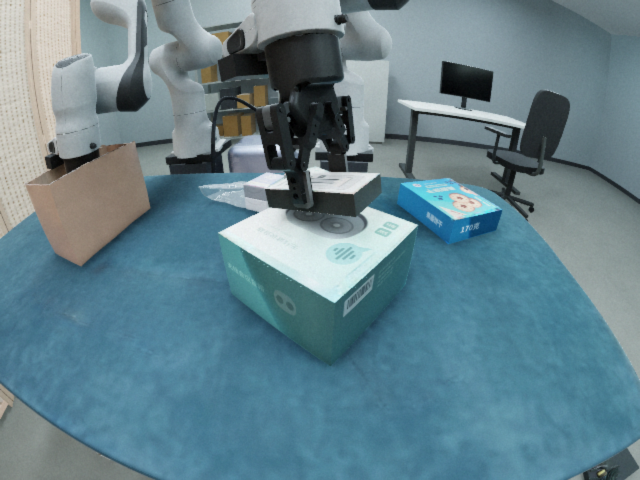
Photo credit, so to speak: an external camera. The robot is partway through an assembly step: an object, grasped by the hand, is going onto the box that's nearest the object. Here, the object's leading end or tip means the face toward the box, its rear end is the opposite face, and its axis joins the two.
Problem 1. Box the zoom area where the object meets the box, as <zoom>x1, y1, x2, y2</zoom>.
<zoom>210, 70, 550, 410</zoom>
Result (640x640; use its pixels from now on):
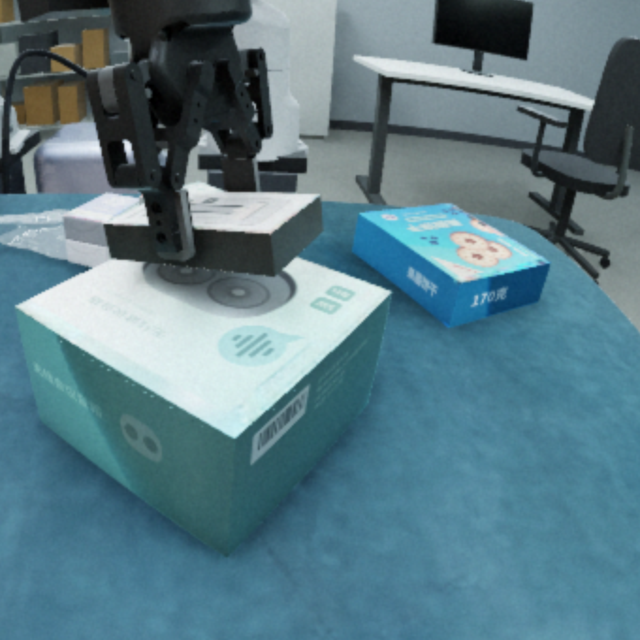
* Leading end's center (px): (215, 245)
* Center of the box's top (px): (208, 297)
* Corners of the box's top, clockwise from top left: (12, 306), (193, 221), (394, 290), (236, 440)
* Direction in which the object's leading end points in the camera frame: [0.14, 0.88, 0.45]
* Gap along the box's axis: 23.7 mm
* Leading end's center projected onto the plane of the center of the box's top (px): (215, 280)
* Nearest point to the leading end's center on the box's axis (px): (208, 260)
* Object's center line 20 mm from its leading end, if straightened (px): (216, 213)

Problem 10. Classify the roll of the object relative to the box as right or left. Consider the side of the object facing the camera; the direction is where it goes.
Right

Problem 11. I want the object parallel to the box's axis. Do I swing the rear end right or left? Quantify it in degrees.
Right, 8°

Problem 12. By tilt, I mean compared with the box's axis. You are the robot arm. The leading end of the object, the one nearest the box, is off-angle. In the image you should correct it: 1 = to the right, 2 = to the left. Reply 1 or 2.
2

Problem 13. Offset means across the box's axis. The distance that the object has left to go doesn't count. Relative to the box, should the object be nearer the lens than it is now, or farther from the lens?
Nearer

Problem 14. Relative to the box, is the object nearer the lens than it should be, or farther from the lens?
Farther

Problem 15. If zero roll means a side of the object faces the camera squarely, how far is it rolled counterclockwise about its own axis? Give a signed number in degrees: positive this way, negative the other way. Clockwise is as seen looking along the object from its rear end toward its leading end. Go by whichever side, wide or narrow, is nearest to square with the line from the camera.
-34

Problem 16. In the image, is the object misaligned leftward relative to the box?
No

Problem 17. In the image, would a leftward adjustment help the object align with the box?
Yes

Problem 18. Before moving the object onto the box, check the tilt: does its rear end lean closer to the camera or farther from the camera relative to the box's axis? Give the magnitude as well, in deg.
Farther, 6°

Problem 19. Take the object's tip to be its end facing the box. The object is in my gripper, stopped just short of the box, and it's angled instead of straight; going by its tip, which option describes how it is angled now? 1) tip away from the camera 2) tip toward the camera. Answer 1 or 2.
2
